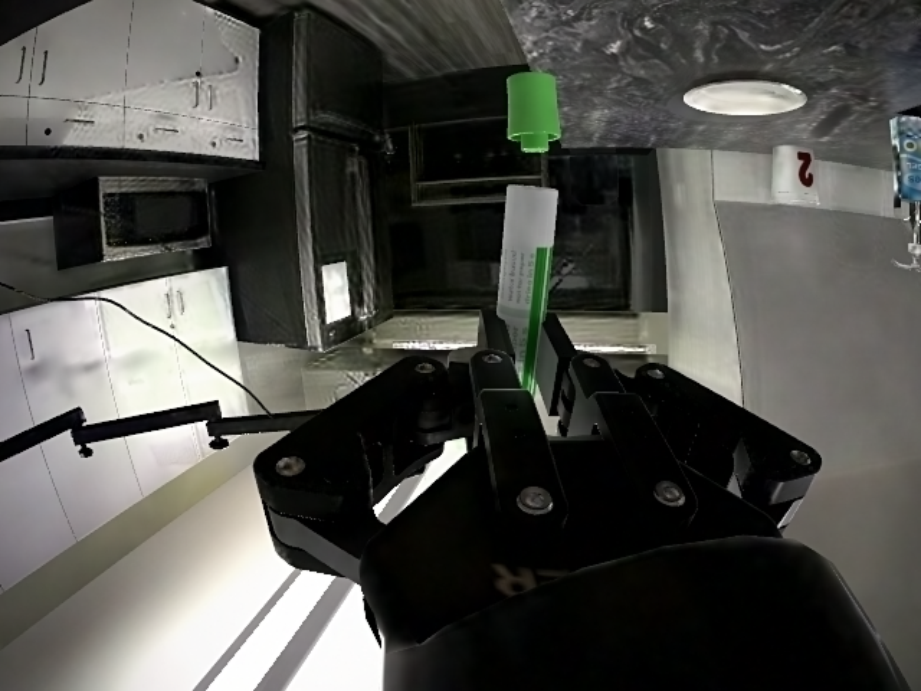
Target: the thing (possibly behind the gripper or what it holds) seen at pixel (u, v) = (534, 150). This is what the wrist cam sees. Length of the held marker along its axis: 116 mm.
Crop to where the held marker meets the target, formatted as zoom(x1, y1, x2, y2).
zoom(490, 100, 670, 280)
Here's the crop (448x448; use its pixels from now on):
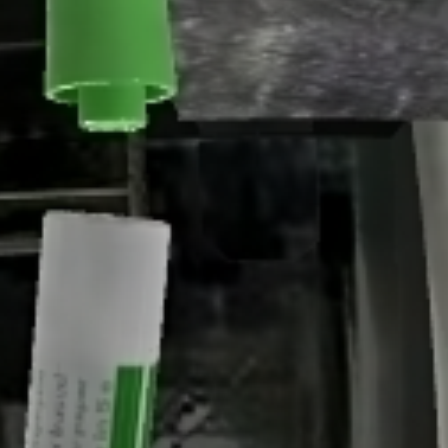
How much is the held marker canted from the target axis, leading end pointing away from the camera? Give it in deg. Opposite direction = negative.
-6
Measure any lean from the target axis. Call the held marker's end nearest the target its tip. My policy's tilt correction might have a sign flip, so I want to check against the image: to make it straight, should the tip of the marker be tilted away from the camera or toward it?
The tip should be tilted away from the camera.
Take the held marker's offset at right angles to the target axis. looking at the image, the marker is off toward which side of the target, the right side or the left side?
the left side
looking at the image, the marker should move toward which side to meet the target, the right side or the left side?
the right side
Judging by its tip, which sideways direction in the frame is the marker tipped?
Right
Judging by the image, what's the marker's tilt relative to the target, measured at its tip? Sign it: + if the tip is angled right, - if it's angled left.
7°
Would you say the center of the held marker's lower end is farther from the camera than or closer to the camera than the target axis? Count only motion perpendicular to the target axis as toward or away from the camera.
Closer
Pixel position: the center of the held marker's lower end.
(107, 216)
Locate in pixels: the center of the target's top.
(112, 126)
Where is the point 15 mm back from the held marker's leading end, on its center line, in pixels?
(98, 325)
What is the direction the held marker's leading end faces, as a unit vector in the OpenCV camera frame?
[0.06, -0.93, -0.36]
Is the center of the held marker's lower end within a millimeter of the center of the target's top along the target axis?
No
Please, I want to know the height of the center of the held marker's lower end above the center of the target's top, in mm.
14
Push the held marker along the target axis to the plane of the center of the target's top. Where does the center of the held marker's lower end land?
(103, 115)
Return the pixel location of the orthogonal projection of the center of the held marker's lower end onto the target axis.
(117, 221)
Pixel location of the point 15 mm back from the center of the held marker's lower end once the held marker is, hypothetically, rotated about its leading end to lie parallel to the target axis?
(111, 327)
